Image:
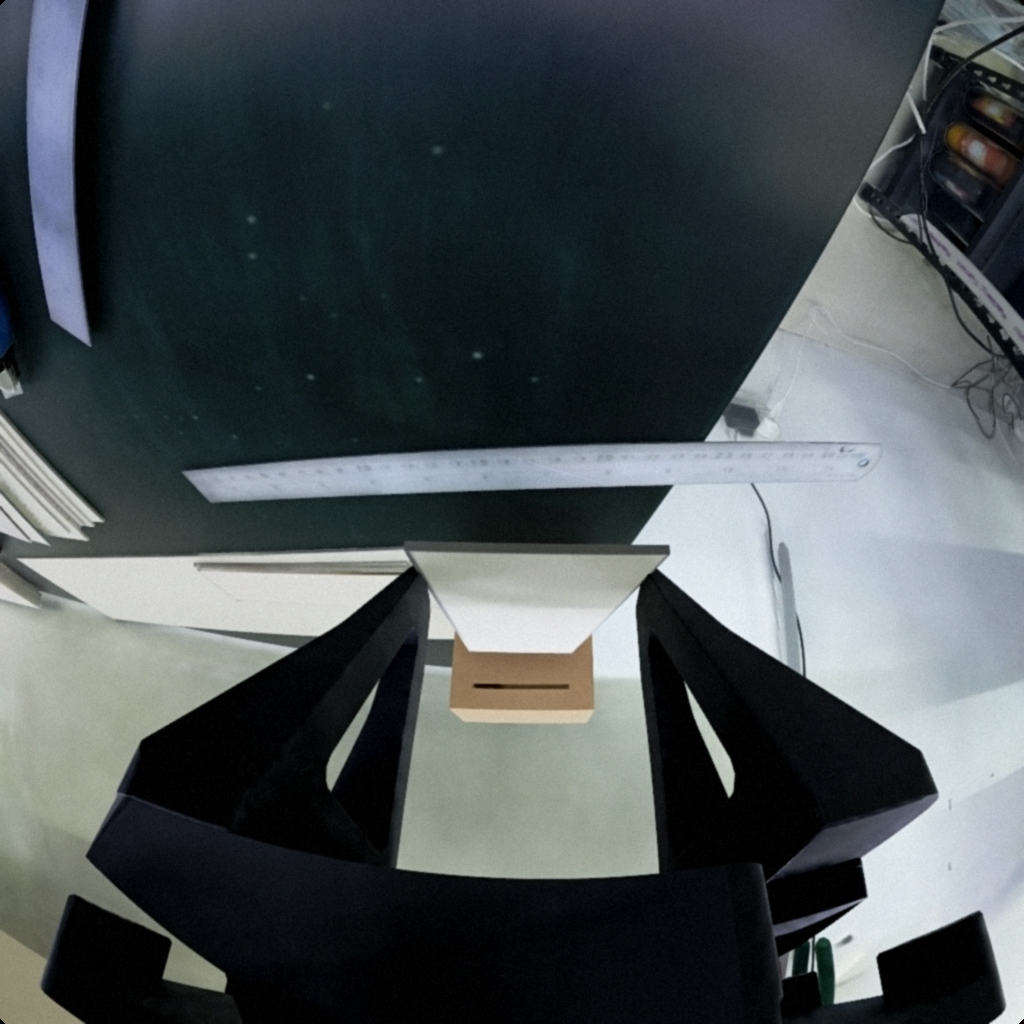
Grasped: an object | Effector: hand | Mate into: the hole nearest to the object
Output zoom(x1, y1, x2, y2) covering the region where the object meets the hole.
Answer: zoom(290, 340, 720, 770)
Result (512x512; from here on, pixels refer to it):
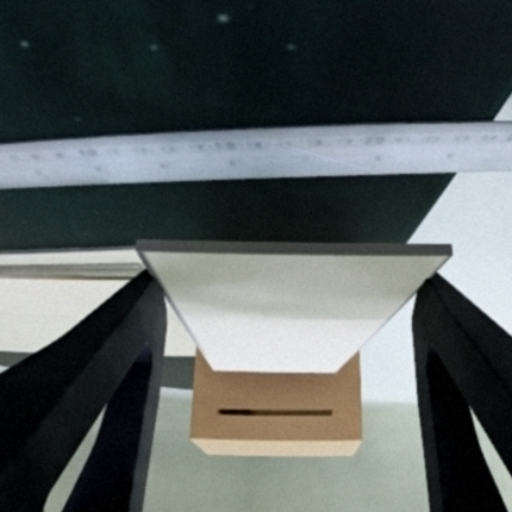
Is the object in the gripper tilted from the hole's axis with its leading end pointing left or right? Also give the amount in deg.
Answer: left, 4°
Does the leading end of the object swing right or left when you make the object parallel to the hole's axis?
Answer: right
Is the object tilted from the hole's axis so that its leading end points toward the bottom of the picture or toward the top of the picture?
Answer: up
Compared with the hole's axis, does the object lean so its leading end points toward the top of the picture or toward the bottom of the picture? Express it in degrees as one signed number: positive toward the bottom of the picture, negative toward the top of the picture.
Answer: -9
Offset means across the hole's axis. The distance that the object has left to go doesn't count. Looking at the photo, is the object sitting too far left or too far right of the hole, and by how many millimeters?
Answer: Too far right, 1.3 mm
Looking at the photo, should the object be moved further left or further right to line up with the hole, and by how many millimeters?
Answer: Further left, 1.3 mm
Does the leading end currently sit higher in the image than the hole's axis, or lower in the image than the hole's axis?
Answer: higher
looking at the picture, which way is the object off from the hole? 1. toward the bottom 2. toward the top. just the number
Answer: 2
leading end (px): (274, 370)
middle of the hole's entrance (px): (274, 412)
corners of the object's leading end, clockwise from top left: (213, 366), (335, 368), (335, 372), (213, 370)
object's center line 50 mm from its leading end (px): (277, 352)
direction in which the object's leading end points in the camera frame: [0.00, 0.39, 0.92]
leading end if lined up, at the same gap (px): (271, 400)
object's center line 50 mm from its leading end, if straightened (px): (267, 330)
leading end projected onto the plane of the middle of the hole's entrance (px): (277, 384)
